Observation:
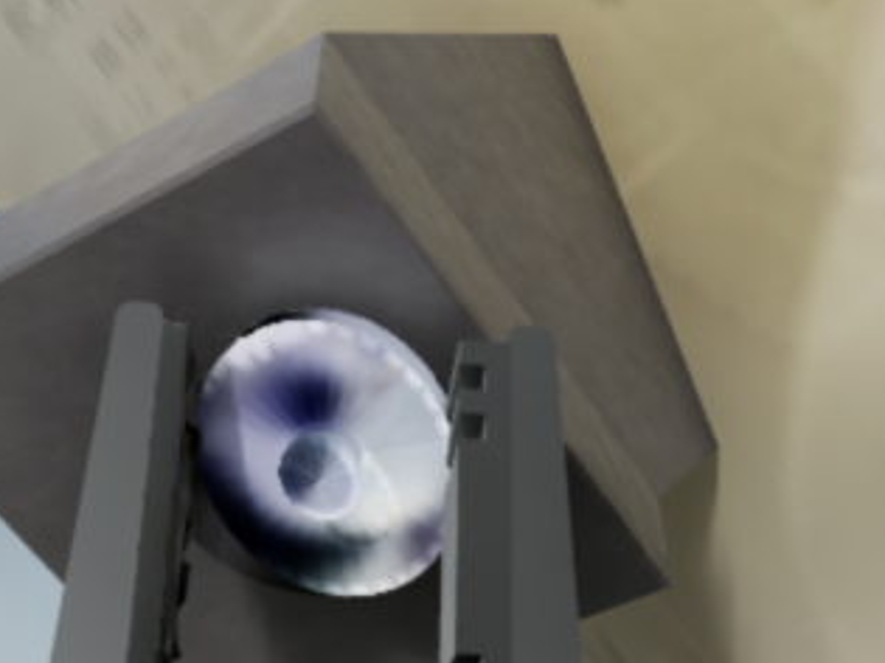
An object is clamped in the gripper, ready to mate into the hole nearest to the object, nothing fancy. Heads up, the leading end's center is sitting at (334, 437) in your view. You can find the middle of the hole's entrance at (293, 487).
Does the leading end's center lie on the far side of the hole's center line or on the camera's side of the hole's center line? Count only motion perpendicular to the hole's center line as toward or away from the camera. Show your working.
Leading end at (334, 437), hole at (293, 487)
Gap along the axis ≈ 4.8 mm
Pushed straight in, it lands at (337, 402)
Its miss has a component of 89.4 px towards the camera
Scale that way ≈ 8.17 px/mm
Offset = 89.4 / 8.17 = 10.9 mm
Answer: camera's side

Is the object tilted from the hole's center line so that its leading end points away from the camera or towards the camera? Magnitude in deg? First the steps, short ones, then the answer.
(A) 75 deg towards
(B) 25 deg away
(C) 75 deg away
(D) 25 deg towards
If it were straight, the object would be seen about 41° from end-on
It's seen about 16° from end-on
Its tail end leans 41 - 16 = 25° towards the camera, so its leading end points away from the camera
Answer: B

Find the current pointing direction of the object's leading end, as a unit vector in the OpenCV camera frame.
[0.10, -0.12, 0.99]

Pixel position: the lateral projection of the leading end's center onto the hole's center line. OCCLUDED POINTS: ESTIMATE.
(289, 523)
